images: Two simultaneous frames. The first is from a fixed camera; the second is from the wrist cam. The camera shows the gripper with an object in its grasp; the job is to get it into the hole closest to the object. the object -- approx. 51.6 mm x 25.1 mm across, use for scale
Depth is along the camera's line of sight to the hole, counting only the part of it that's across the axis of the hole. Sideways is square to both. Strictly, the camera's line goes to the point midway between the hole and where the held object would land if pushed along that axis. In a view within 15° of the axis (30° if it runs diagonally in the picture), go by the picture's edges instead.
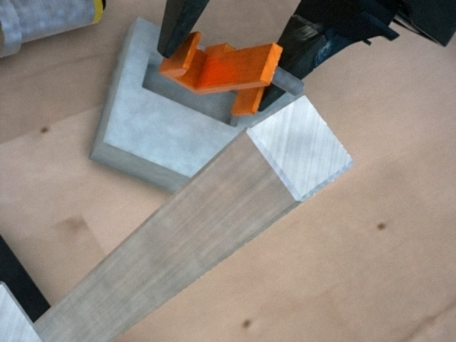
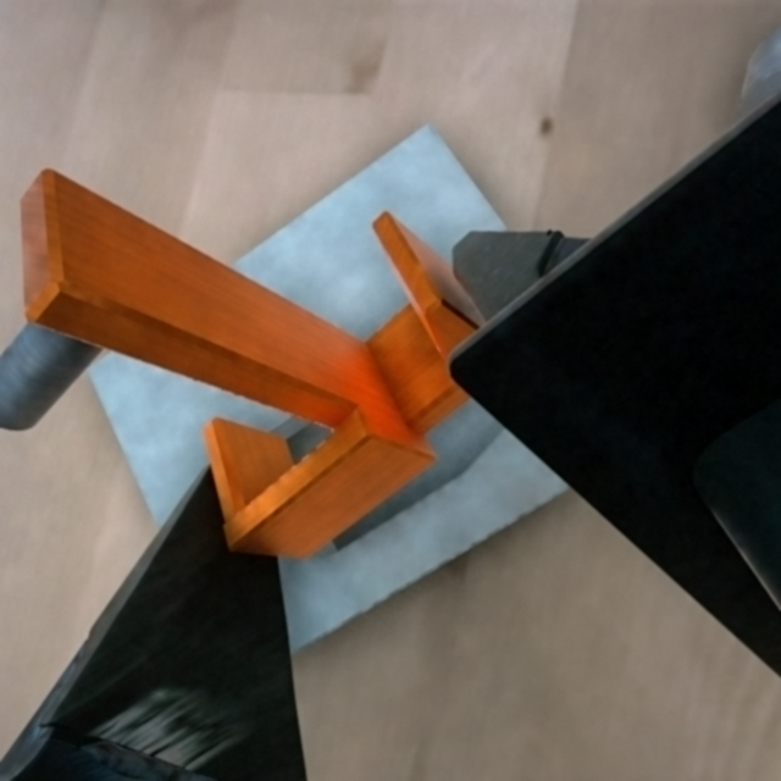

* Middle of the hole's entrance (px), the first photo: [194, 85]
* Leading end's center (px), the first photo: [206, 73]
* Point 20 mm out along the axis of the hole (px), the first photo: [212, 67]
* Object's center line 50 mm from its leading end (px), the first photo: [264, 64]
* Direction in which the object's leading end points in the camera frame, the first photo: [-0.56, 0.01, 0.83]
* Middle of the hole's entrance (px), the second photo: [401, 426]
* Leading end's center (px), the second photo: [385, 421]
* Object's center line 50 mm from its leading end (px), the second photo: [122, 314]
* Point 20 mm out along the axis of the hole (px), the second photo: [372, 414]
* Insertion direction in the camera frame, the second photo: [0.25, 0.15, 0.96]
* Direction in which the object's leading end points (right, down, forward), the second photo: [0.58, 0.28, 0.76]
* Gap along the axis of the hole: 13.0 mm
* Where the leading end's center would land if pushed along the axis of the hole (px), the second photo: [402, 428]
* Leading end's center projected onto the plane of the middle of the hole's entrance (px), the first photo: [195, 85]

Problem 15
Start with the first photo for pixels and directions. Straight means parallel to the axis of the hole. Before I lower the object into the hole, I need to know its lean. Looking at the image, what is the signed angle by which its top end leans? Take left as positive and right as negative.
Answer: -20.0°

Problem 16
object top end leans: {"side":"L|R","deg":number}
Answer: {"side":"R","deg":20.0}

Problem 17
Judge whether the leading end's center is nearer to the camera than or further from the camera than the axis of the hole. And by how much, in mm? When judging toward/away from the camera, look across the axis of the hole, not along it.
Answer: Further, 0.5 mm

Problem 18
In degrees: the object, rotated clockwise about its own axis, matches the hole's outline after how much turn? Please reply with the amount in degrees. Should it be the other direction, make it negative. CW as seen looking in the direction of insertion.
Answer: +0.6

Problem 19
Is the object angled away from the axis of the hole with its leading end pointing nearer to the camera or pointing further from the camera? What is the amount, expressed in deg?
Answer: Further, 12.4°

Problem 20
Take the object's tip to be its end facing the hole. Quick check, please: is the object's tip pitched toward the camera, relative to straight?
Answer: No

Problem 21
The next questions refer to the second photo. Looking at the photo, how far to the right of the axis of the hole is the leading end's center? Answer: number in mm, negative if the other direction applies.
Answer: +0.3

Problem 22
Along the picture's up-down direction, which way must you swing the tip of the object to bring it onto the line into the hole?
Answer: Upward

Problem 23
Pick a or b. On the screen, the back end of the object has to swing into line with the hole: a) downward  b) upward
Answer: a
